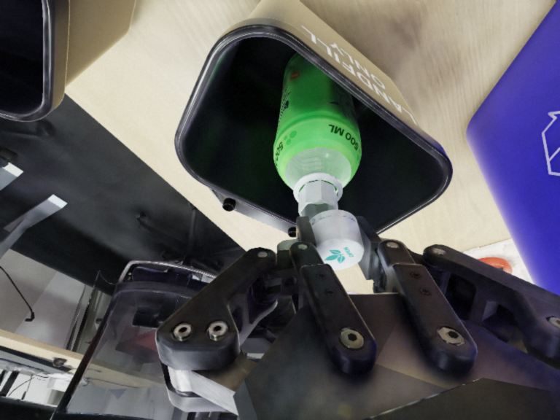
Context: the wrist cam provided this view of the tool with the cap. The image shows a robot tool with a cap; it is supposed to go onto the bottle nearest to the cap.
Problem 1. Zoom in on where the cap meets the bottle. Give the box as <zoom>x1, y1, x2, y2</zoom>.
<zoom>270, 190, 370, 290</zoom>
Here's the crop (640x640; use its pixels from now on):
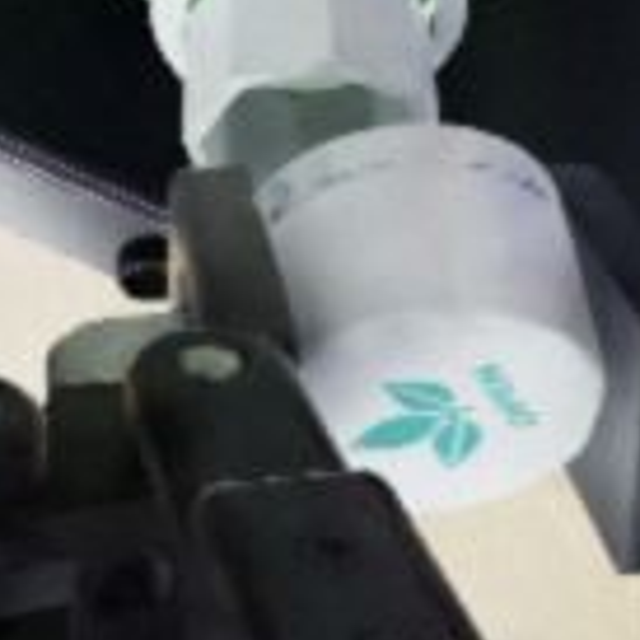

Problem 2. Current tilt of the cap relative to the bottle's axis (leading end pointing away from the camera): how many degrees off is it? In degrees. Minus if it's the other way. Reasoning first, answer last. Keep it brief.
If it were straight, the cap would be seen about 51° from end-on
It's seen about 50° from end-on
Its back end leans 51 - 50 = 1° closer to the camera, so its leading end points farther from the camera
Final answer: 1

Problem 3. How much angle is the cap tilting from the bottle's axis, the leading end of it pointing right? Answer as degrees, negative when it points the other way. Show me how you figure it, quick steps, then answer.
Leading end at (395, 233)
20 mm back along its center line: (430, 414)
If it were straight, that would be at (407, 418)
The difference has a component of 22.5 px right
At about 12.13 px/mm, that's 22.5 / 12.13 = 1.9 mm
Its back end leans asin(1.9 / 20) = 5° that way, so its leading end points left
Final answer: -5

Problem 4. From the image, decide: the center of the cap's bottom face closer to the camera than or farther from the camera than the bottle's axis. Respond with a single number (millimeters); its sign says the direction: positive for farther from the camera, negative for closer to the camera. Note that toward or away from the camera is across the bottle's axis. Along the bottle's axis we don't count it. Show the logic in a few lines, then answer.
Leading end at (395, 233), bottle at (312, 150)
Gap along the axis ≈ 9.1 mm
Pushed straight on, it lands at (389, 159)
Its miss has a component of 12.8 px farther from the camera
Scale that way ≈ 7.0 px/mm
Offset = 12.8 / 7.0 = 1.8 mm
Final answer: 1.8

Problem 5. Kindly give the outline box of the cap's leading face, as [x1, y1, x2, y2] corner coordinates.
[235, 121, 559, 332]

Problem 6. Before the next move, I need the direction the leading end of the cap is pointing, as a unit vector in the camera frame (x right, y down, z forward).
[-0.02, -0.71, 0.70]

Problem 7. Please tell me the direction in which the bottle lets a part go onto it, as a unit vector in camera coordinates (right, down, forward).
[0.07, -0.73, 0.67]

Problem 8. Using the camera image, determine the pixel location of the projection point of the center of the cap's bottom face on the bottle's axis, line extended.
(314, 224)
